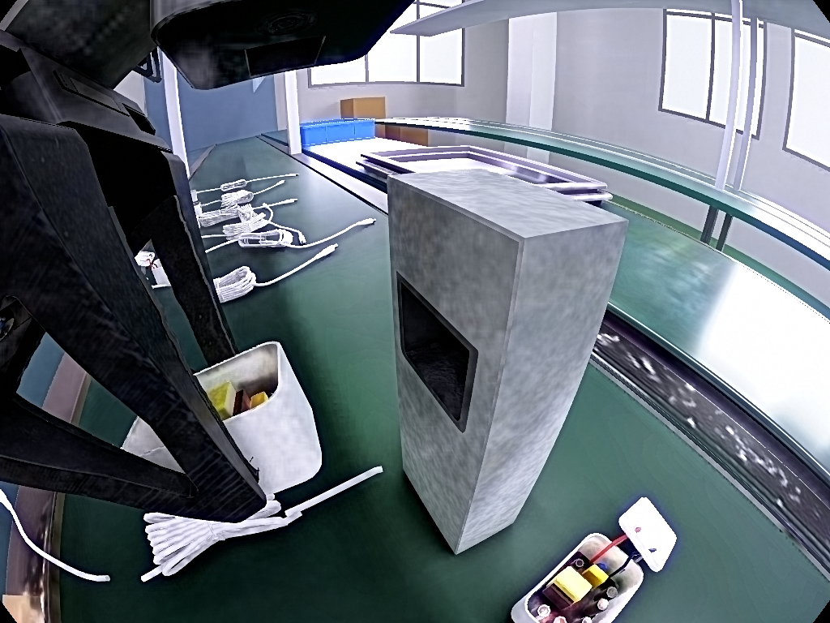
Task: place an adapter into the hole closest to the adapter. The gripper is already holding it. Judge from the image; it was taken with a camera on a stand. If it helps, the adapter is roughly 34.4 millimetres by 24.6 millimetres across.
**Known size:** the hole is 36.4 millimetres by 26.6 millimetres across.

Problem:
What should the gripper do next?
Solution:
Swing the adapter's back end 6° up in the image and 9° closer to the camera, pivoting on its leading end. Turn it 14° clockwise, as seen from its back end. Shift the adapter 1.8 mm up in the image and 0.8 mm closer to the camera. Then push it straight in.
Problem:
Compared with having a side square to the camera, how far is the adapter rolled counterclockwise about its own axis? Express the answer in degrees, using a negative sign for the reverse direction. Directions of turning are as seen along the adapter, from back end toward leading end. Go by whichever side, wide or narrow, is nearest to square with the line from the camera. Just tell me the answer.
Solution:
-30
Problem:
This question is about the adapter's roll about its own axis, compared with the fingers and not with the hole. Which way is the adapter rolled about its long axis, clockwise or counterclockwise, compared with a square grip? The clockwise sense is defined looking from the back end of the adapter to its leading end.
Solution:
Counterclockwise
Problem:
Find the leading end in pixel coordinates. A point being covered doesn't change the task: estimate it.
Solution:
[301, 399]
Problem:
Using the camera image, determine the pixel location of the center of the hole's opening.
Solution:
[429, 351]
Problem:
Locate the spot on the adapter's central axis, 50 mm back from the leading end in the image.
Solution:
[152, 460]
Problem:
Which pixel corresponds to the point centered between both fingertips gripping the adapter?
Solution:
[244, 448]
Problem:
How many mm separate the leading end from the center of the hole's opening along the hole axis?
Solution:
37.1 mm
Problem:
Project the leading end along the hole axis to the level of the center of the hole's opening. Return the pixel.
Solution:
[430, 357]
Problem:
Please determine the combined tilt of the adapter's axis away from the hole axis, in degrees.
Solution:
11°
